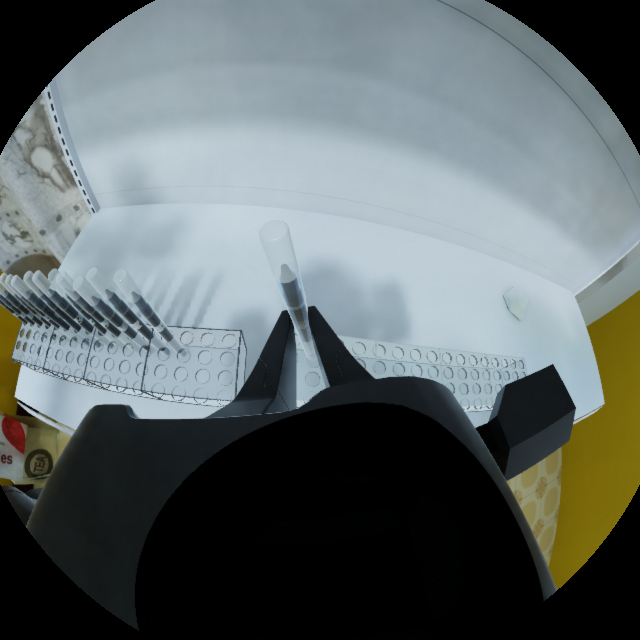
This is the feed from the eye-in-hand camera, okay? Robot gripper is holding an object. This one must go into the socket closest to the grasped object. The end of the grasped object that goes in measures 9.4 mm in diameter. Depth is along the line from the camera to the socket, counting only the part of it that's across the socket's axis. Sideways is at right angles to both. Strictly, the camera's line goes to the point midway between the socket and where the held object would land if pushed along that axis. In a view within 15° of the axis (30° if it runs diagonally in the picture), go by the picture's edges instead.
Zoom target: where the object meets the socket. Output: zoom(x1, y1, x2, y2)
zoom(280, 280, 380, 380)
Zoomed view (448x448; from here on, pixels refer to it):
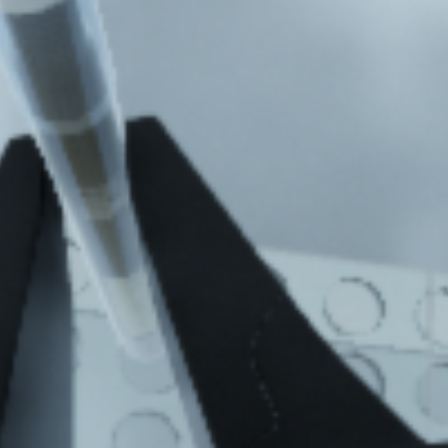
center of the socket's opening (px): (153, 360)
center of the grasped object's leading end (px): (146, 334)
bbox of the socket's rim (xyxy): [121, 329, 185, 391]
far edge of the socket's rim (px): (166, 332)
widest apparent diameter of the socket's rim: 65 px
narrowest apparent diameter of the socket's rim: 61 px
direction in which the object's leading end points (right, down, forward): [0.07, 0.42, 0.91]
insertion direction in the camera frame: [-0.16, 0.45, 0.88]
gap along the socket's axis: 7.8 mm
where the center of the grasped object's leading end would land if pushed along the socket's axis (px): (140, 348)
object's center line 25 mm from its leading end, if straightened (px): (168, 282)
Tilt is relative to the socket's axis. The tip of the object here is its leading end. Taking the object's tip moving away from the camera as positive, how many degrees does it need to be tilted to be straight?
-7°
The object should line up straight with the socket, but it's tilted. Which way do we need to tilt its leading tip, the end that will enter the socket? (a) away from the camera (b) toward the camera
b
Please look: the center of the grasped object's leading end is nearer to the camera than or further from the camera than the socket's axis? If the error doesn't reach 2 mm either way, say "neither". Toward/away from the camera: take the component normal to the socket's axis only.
neither
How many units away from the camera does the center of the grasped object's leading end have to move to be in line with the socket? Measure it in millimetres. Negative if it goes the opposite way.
-1.1
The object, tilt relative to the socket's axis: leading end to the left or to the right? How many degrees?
11° right
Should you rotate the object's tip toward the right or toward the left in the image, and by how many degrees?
Toward the left, 11°
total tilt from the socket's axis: 13°
